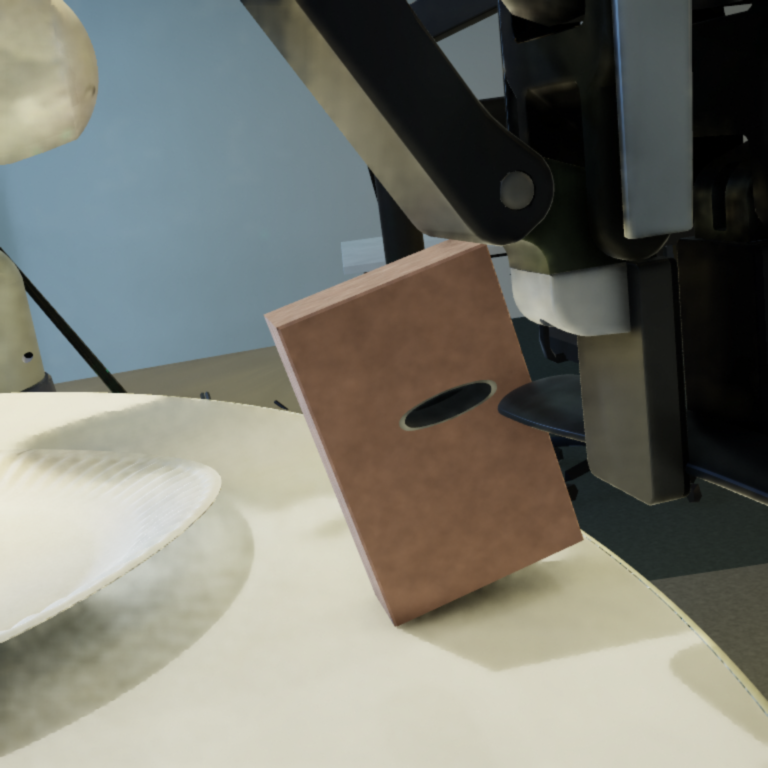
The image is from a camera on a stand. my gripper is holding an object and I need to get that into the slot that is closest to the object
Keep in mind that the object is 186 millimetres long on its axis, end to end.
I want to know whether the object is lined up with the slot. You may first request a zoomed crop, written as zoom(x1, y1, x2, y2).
zoom(320, 190, 610, 480)
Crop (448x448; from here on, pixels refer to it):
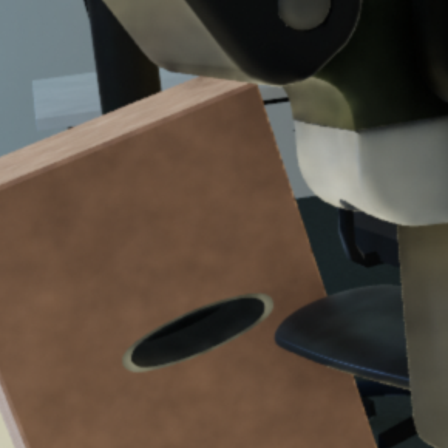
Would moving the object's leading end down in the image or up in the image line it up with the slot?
down
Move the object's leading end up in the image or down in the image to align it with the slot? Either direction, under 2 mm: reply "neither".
down
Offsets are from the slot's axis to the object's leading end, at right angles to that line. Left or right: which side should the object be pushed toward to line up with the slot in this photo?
left
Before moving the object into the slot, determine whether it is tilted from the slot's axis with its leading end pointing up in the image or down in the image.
down
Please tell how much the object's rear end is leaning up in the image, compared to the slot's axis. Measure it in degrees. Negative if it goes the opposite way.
5
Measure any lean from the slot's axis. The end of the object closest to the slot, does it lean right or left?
It leans left.
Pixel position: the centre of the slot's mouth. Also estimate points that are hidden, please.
(198, 332)
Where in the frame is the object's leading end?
(313, 309)
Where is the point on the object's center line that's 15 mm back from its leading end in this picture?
(356, 321)
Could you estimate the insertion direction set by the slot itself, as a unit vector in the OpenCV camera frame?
[-0.25, -0.21, 0.95]
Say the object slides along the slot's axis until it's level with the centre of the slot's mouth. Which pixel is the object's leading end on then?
(272, 285)
